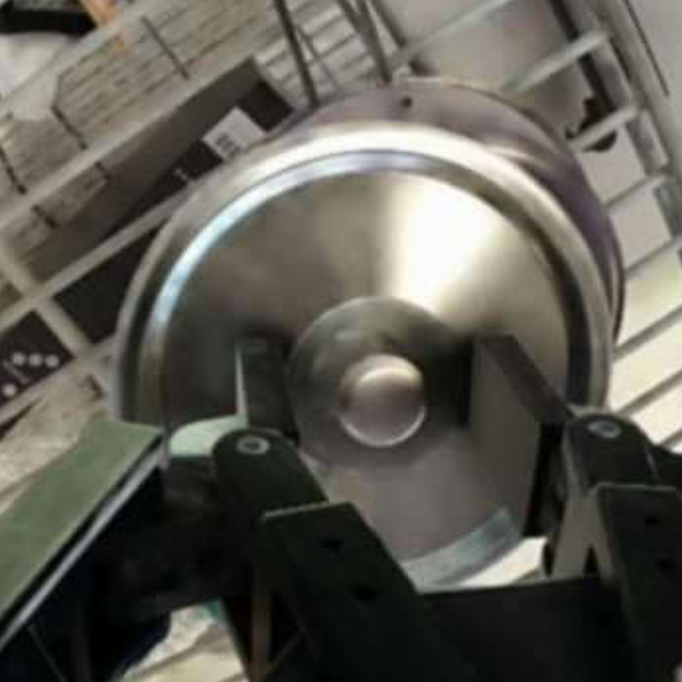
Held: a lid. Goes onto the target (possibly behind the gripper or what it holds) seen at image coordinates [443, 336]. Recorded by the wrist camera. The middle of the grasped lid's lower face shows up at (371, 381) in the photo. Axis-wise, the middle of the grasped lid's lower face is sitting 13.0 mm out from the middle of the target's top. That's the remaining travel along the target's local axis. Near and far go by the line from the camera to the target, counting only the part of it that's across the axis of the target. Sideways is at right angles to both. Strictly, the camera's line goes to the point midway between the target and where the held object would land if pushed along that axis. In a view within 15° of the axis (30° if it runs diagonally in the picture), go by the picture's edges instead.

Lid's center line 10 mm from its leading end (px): (380, 398)
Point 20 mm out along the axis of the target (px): (471, 386)
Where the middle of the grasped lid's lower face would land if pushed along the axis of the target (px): (358, 349)
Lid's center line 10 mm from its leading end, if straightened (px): (382, 409)

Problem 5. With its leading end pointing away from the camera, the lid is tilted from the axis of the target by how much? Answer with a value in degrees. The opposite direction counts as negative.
12

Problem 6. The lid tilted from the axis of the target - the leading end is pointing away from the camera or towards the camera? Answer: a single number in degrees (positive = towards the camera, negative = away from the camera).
-12
